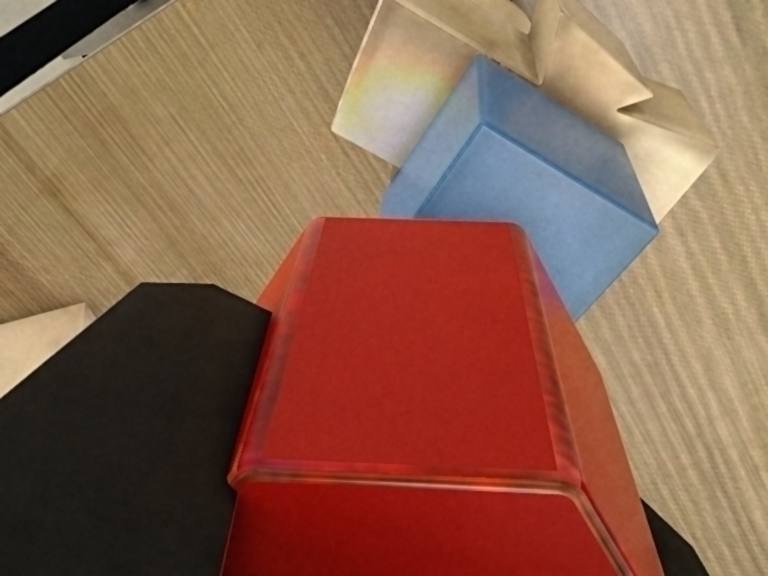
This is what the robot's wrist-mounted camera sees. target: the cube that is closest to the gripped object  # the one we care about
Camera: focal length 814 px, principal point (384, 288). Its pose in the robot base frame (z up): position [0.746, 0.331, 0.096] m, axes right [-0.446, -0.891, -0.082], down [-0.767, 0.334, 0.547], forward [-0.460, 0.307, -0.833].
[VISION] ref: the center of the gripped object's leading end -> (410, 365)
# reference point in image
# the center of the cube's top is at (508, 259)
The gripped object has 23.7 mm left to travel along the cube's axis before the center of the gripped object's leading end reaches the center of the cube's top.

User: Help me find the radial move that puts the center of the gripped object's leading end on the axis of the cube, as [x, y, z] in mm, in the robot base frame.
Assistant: [-4.7, -11.8, 0.0]

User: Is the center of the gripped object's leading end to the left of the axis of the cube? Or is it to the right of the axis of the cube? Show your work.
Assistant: Leading end at (410, 365), cube at (508, 259)
Gap along the axis ≈ 23.7 mm
Pushed straight on, it lands at (419, 262)
Its miss has a component of 88.9 px to the left
Scale that way ≈ 7.01 px/mm
Offset = 88.9 / 7.01 = 12.7 mm
Final answer: left

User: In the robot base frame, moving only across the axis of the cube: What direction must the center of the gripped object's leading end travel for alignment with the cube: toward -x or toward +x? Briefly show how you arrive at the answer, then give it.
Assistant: Move to the right ≈ 12.7 mm, along [-0.40, -0.92, 0.00]
Move away from the viewer ≈ -0.4 mm, along [-0.92, 0.40, 0.00]
x: 12.7 × -0.4 + -0.4 × -0.92 = -4.7 mm
Final answer: -x

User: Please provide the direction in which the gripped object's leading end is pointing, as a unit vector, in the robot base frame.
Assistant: [-0.05, 0.06, -1.00]

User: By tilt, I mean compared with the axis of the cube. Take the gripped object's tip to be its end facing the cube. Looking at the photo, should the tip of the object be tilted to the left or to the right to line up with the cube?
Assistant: To the right.

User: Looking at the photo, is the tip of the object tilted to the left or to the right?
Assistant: To the left.

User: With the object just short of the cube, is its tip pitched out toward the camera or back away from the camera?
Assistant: Back away from the camera

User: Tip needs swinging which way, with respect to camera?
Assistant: Toward the camera.

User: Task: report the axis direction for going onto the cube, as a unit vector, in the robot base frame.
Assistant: [0.00, 0.00, -1.00]

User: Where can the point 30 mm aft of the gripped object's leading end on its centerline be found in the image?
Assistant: (403, 561)

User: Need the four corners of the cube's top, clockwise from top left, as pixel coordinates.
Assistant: (481, 119), (664, 231), (529, 376), (363, 286)

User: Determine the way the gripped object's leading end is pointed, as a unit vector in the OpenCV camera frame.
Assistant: [0.05, -0.49, 0.87]
